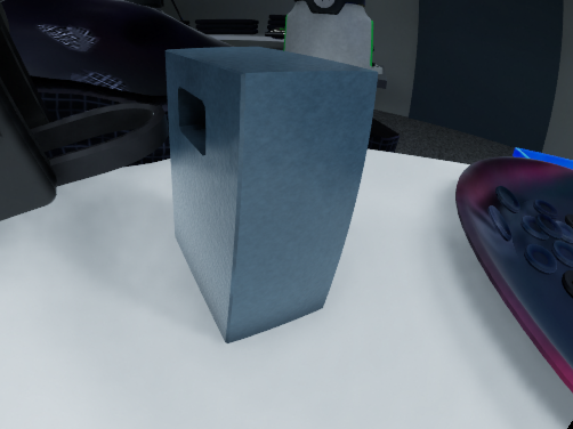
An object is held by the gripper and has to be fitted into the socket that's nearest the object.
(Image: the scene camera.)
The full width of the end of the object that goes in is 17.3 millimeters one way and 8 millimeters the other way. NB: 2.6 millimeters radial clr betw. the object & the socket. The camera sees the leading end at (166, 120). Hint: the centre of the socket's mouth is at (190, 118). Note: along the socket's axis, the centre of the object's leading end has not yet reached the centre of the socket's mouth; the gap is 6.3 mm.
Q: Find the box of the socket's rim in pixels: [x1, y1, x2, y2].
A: [177, 84, 206, 159]
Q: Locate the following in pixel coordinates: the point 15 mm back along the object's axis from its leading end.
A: (107, 136)
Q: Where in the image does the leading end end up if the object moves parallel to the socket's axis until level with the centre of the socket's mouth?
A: (190, 117)
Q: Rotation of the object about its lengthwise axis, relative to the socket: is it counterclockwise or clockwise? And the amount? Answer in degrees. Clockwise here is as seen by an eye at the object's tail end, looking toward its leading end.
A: clockwise, 20 deg
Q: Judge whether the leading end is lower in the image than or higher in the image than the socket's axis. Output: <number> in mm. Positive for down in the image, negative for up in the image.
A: -0.2
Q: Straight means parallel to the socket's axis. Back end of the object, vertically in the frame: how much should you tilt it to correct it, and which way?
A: 8°, up
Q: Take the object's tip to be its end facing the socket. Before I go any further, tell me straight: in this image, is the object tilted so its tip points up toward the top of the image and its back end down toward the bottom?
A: Yes
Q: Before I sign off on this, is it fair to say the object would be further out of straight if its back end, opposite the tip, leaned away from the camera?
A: Yes
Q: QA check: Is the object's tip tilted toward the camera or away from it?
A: The tip is tilted 4° toward the camera.
